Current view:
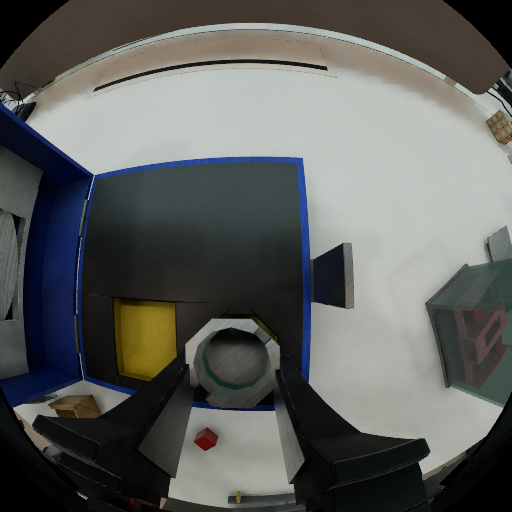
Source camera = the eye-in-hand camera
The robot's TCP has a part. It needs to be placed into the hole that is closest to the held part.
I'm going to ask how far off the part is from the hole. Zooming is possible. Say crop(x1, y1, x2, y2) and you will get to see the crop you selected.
crop(170, 280, 320, 430)
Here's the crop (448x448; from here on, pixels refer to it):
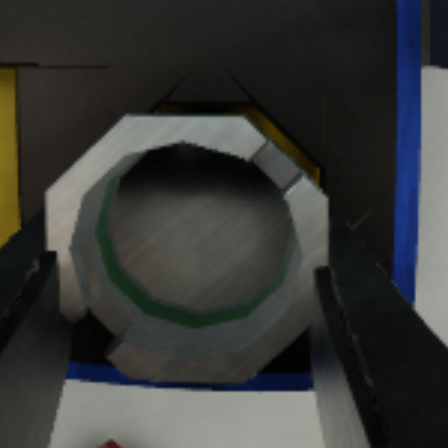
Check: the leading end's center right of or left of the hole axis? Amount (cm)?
left, 0.07 cm
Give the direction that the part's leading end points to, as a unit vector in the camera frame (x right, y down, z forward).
[0.00, 0.27, 0.96]
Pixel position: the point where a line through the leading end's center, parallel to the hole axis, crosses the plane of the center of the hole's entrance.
(204, 212)
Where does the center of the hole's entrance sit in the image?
(207, 214)
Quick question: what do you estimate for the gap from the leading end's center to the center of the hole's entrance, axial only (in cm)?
0.60 cm
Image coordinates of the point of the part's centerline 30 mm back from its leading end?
(183, 255)
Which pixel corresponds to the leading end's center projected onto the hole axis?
(204, 222)
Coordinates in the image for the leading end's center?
(201, 221)
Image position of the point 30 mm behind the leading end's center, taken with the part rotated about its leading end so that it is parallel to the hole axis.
(183, 279)
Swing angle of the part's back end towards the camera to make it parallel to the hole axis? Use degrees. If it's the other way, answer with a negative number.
-7
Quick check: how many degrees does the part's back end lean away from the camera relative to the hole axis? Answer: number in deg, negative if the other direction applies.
-7
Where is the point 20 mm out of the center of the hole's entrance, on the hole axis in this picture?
(198, 246)
